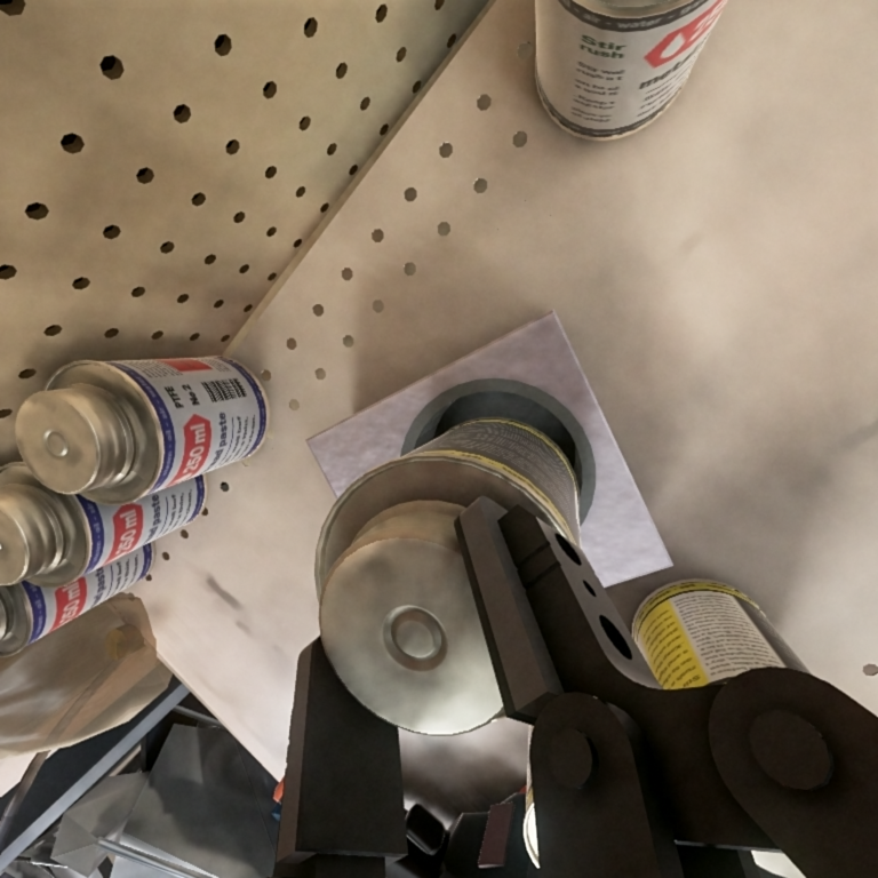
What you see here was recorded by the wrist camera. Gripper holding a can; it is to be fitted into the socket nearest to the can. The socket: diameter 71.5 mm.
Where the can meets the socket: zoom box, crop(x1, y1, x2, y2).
crop(280, 220, 760, 700)
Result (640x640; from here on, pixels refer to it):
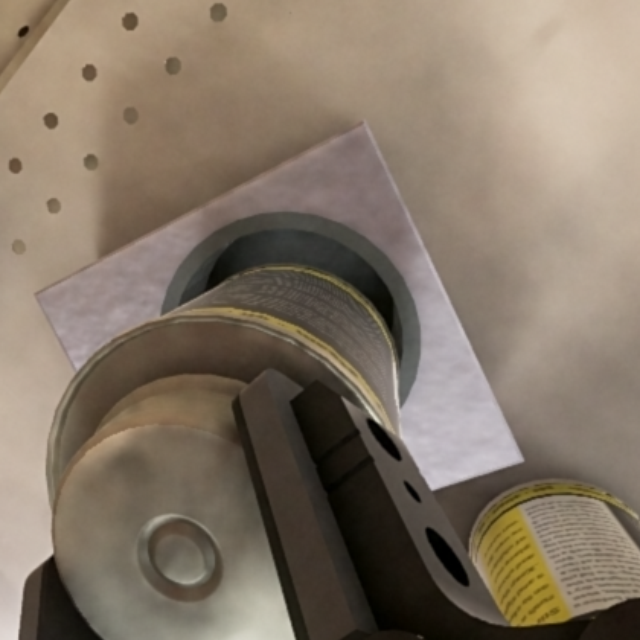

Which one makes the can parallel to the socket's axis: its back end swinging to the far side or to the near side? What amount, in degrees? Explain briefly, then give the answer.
If it were straight, the can would be seen about 20° from end-on
It's seen about 19° from end-on
Its back end leans 20 - 19 = 1° to the near side, so its leading end points to the far side
=> far side, 1°

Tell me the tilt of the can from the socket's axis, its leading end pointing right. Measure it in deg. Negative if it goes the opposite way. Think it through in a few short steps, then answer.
Leading end at x=285, y=370
50 mm back along its center line: x=249, y=433
If it were straight, that would be at x=261, y=446
The difference has a component of 15.0 px left
At about 4.57 px/mm, that's 15.0 / 4.57 = 3.3 mm
Its back end leans asin(3.3 / 50) = 4° that way, so its leading end points right
=> 4

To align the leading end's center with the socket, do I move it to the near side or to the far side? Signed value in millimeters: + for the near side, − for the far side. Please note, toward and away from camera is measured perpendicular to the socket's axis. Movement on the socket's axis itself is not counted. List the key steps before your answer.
Leading end at x=285, y=370, socket at x=283, y=342
Gap along the axis ≈ 8.3 mm
Pushed straight in, it lands at x=288, y=362
Its miss has a component of 16.7 px to the far side
Scale that way ≈ 3.01 px/mm
Offset = 16.7 / 3.01 = 5.5 mm
=> 5.5

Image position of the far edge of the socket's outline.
x=249, y=440

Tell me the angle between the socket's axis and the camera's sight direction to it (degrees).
18°

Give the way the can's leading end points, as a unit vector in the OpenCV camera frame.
[0.28, -0.15, 0.95]

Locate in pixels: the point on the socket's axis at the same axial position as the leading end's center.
x=280, y=350
